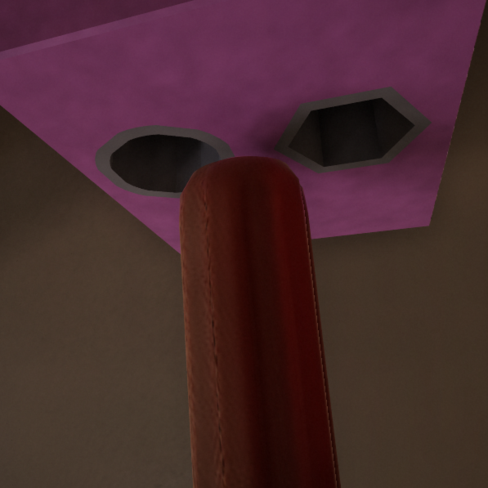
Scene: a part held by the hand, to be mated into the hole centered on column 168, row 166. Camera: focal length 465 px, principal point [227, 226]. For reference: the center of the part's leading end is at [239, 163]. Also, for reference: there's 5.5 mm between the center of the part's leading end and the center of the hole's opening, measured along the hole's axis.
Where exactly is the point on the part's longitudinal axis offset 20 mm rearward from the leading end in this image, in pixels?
[251, 302]
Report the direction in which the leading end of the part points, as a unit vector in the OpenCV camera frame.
[-0.08, -0.97, 0.23]
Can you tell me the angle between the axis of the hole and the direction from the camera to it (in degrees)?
60
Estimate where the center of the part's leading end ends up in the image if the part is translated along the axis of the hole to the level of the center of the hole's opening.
[238, 131]
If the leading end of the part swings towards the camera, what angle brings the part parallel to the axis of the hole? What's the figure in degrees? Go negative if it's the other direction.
-9
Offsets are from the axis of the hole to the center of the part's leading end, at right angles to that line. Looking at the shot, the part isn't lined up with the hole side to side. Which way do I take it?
Left
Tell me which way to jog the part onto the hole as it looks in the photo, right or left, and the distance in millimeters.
Left, 11.0 millimeters
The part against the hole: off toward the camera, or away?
toward the camera
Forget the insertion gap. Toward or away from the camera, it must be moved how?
Away from the camera
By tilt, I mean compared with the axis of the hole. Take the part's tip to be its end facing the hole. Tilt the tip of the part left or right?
Right
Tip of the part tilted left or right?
Left
